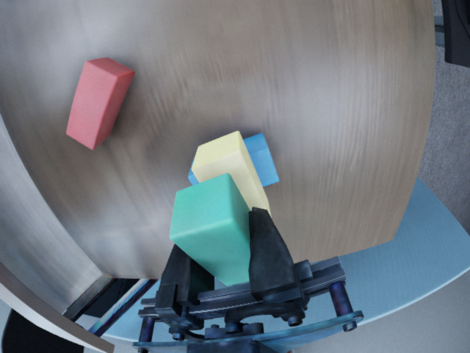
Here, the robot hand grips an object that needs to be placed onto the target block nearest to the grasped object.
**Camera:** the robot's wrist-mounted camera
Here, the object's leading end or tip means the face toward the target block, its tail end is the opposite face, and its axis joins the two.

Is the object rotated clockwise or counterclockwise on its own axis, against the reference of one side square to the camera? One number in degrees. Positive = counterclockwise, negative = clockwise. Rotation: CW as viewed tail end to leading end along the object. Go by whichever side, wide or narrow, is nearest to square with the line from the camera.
22

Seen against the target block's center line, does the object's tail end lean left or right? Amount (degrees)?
4 degrees right

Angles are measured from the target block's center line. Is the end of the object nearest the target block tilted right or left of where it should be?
left

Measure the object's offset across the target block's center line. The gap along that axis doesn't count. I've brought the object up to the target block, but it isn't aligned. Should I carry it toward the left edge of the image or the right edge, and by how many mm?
The right edge, 6 mm

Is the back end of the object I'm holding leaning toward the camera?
No.

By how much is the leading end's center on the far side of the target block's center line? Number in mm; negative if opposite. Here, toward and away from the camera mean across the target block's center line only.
5

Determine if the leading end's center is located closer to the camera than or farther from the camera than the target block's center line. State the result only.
Farther

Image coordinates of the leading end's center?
(225, 217)

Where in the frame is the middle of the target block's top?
(236, 202)

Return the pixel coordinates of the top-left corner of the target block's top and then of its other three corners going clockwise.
(189, 169), (240, 149), (274, 227), (233, 239)

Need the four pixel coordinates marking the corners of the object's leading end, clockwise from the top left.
(175, 190), (228, 170), (265, 236), (224, 247)

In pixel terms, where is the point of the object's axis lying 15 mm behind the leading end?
(227, 238)

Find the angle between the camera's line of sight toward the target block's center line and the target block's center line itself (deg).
40

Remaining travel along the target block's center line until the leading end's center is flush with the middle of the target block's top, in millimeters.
8 mm

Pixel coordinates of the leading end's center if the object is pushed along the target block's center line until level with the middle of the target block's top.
(226, 208)
